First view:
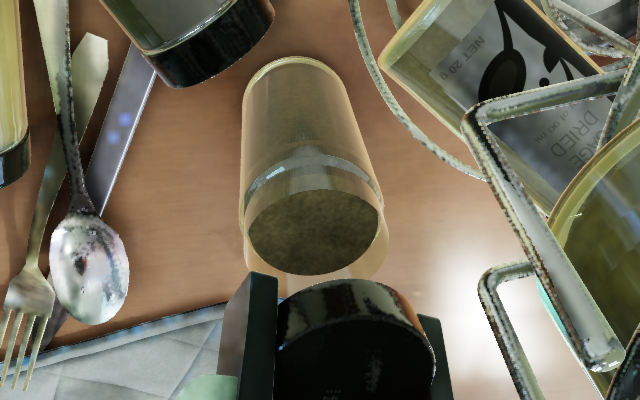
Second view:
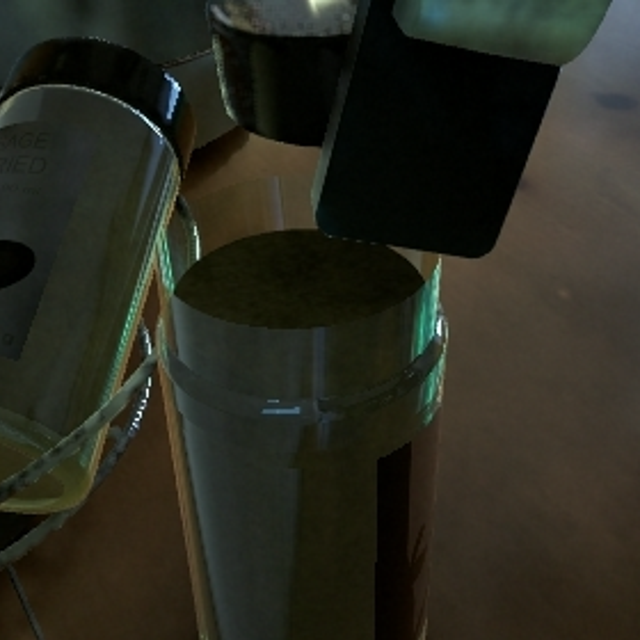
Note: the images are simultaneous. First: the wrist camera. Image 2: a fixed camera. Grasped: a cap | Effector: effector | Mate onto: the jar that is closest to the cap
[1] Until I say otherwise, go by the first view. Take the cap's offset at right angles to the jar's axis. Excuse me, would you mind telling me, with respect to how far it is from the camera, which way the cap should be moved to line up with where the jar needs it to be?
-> Nearer the camera
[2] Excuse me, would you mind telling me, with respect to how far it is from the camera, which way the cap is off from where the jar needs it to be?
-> Too far from the camera
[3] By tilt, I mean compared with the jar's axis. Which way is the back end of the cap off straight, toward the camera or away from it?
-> Toward the camera, by 6°.
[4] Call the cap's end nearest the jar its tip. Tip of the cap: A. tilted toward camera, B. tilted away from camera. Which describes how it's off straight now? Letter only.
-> B
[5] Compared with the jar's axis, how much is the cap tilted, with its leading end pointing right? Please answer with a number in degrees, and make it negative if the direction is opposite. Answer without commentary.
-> -5
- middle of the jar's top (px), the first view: (314, 228)
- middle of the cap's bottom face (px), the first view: (337, 345)
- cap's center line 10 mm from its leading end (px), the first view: (345, 374)
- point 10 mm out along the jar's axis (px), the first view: (317, 251)
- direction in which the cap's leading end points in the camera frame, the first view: [-0.18, -0.49, 0.85]
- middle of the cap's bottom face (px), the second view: (384, 72)
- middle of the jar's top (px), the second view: (298, 295)
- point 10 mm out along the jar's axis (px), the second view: (296, 236)
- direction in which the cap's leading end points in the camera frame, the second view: [0.18, 0.80, 0.58]
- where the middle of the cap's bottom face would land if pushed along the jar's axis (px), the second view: (381, 254)
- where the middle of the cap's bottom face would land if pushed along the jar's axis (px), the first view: (324, 268)
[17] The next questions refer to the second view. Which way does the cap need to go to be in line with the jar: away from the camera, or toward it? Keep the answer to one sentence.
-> It needs to go toward the camera.
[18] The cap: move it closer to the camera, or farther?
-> Closer
